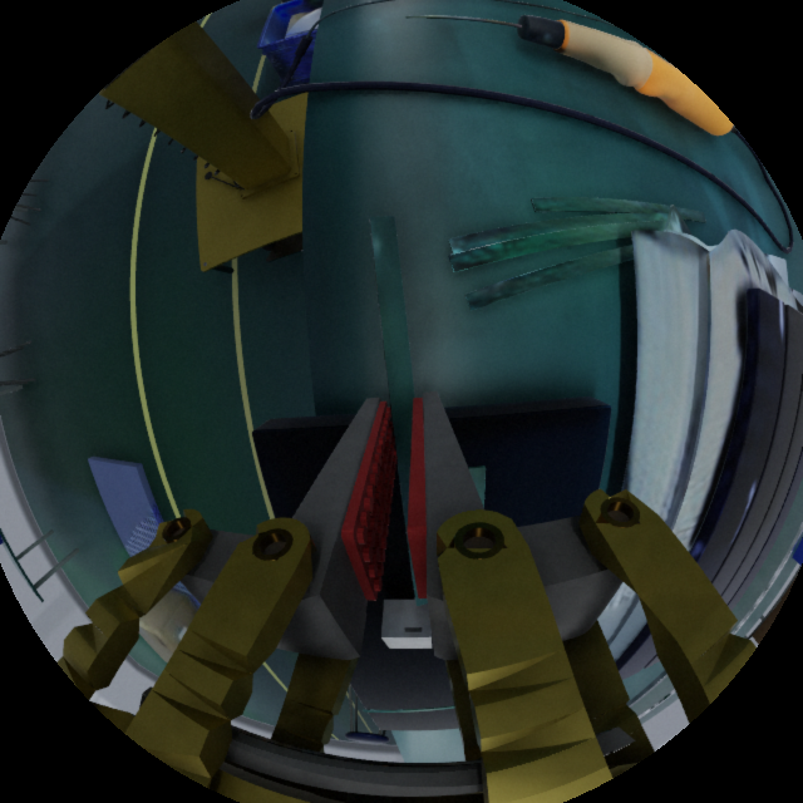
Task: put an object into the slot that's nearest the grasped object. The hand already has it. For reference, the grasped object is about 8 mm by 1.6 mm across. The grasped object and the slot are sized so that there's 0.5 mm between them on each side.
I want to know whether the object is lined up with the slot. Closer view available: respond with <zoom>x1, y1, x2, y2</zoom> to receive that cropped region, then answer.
<zoom>350, 550, 480, 680</zoom>
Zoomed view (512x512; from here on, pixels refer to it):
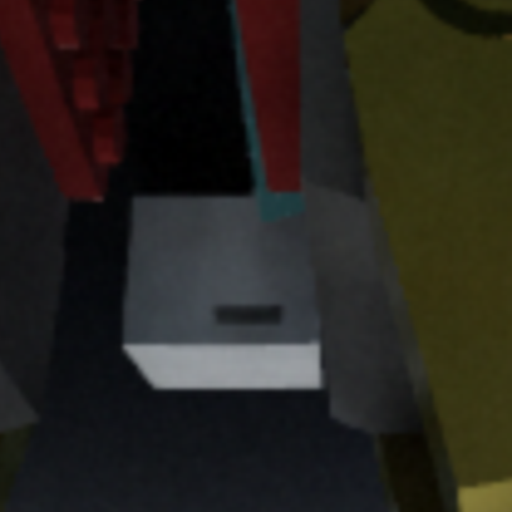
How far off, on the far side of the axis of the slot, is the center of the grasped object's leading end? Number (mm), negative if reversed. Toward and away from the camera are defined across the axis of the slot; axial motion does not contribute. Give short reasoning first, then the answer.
Leading end at (292, 210), slot at (246, 315)
Gap along the axis ≈ 18.8 mm
Pushed straight in, it lands at (297, 253)
Its miss has a component of 52.9 px away from the camera
Scale that way ≈ 6.94 px/mm
Offset = 52.9 / 6.94 = 7.6 mm
Answer: 7.6
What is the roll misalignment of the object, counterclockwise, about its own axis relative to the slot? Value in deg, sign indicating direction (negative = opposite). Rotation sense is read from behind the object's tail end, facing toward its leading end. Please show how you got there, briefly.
Across its leading end, its midline runs from (259, 218) to (325, 200)
Matched to the slot, that would run from (258, 211) to (327, 208)
So it's rolled about 17° counterclockwise
Answer: 17
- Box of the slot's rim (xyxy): [211, 305, 282, 324]
